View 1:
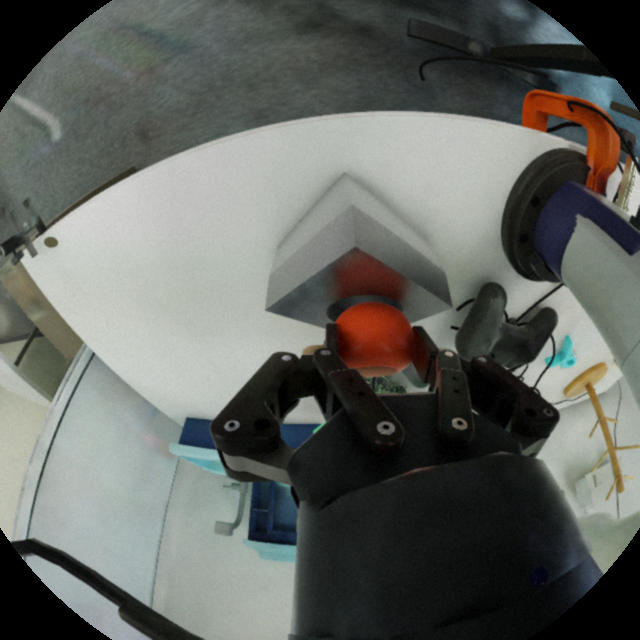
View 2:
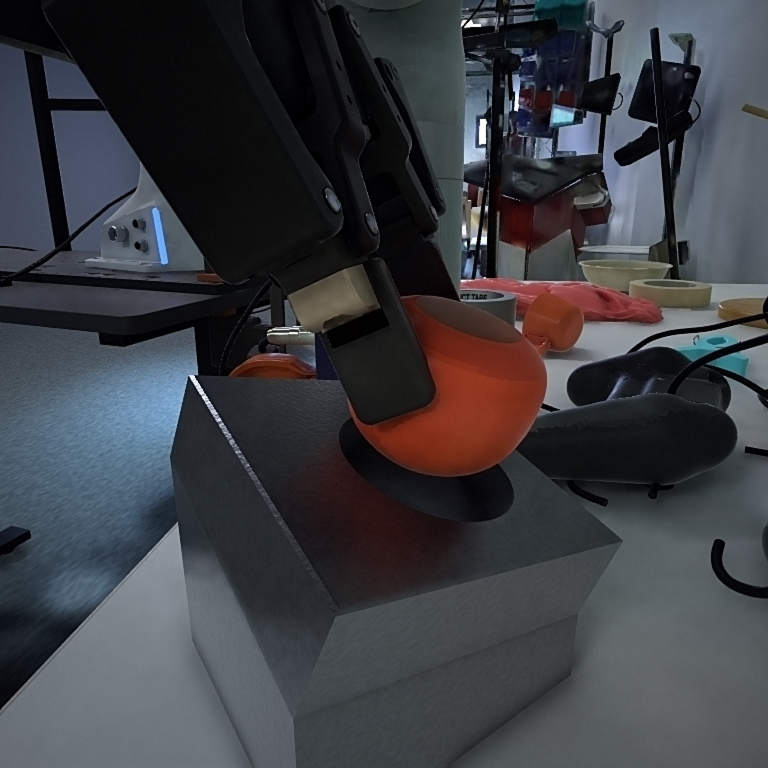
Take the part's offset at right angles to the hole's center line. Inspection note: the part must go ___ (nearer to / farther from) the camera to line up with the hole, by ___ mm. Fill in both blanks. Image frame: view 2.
Nearer to, 4.1 mm
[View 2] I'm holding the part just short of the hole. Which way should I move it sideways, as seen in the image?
Right.
